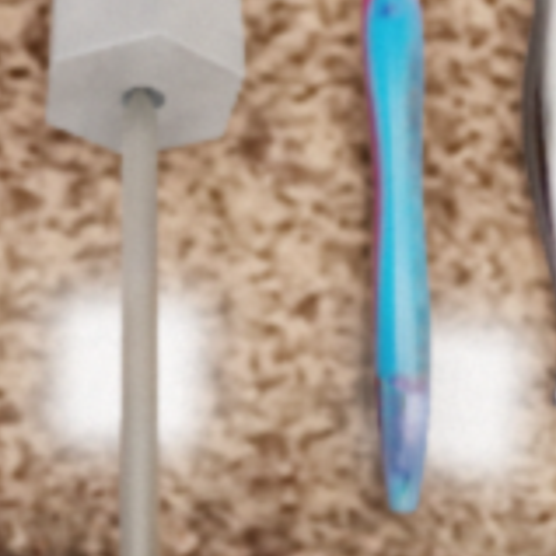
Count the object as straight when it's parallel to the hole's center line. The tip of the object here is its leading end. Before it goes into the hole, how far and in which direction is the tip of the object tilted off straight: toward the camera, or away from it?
2° toward the camera
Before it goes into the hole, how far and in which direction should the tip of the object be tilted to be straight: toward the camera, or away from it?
2° away from the camera
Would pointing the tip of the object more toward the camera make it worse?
Yes
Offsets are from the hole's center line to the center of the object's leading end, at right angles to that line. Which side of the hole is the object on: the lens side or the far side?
the lens side
